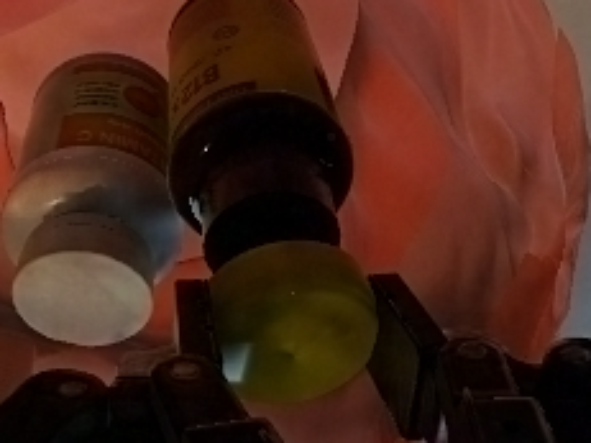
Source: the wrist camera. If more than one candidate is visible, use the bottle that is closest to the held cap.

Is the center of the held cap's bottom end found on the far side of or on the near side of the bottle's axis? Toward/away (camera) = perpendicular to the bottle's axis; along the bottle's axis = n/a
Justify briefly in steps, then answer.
Leading end at [283, 305], bottle at [272, 245]
Gap along the axis ≈ 13.0 mm
Pushed straight on, it lands at [277, 266]
Its miss has a component of 21.5 px to the far side
Scale that way ≈ 2.98 px/mm
Offset = 21.5 / 2.98 = 7.2 mm
So: Far side

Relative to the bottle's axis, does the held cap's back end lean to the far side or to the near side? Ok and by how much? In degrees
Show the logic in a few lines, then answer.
If it were straight, the held cap would be seen about 48° from end-on
It's seen about 47° from end-on
Its back end leans 48 - 47 = 1° to the near side, so its leading end points to the far side
So: Near side, 1°
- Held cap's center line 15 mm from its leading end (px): [293, 354]
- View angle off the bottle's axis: 43°
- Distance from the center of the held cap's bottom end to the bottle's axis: 7.2 mm
